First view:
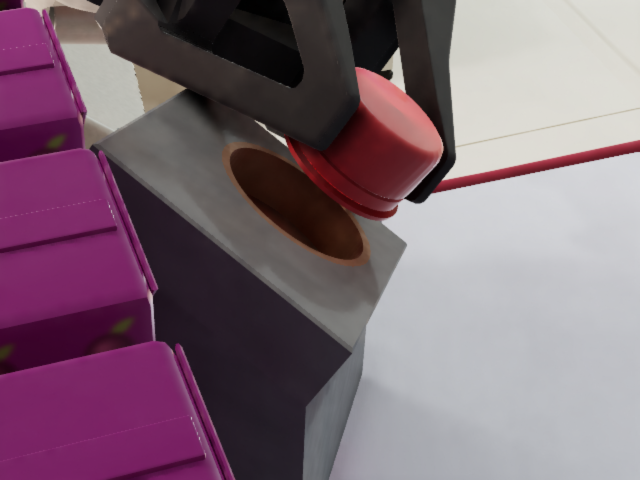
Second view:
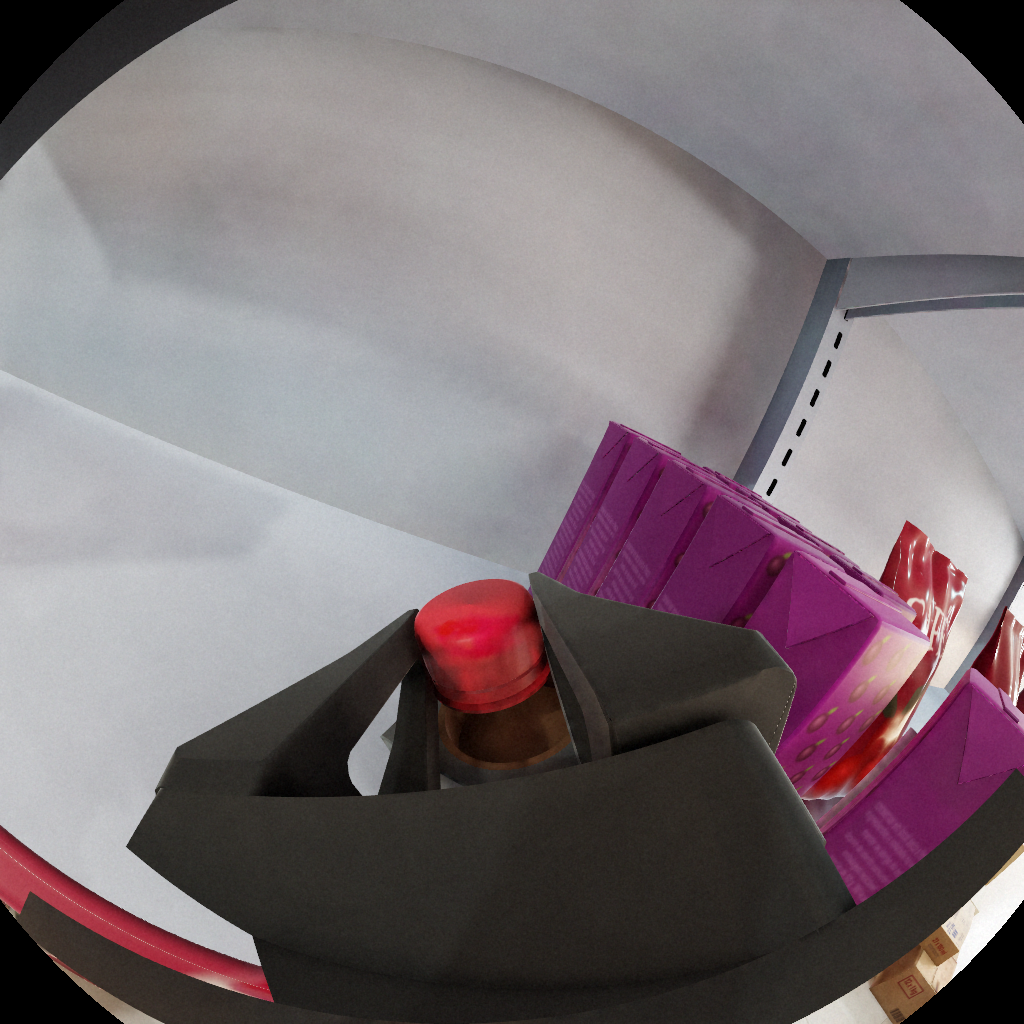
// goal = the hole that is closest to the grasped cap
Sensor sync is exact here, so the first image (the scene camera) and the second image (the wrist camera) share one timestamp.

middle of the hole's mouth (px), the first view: [297, 202]
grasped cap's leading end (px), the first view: [338, 170]
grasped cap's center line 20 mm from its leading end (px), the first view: [394, 109]
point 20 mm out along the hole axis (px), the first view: [348, 138]
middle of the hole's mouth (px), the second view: [512, 705]
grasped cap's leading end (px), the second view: [492, 671]
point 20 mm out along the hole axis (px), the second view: [493, 653]
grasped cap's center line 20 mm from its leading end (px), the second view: [471, 607]
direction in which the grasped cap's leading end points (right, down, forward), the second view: [0.23, 0.93, 0.29]
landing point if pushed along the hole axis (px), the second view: [504, 702]
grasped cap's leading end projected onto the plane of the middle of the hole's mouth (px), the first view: [307, 210]

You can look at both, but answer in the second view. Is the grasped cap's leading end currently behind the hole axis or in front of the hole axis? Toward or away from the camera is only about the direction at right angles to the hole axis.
behind

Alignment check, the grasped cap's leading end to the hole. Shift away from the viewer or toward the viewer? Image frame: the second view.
toward

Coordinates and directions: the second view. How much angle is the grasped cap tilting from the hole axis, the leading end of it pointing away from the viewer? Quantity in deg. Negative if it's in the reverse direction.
-5

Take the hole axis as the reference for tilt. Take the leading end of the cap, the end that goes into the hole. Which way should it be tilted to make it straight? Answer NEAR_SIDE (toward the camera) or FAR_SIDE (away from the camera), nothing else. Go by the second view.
FAR_SIDE

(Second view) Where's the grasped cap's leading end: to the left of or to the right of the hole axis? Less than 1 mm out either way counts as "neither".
left

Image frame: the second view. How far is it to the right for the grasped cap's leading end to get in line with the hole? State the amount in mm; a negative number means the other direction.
2
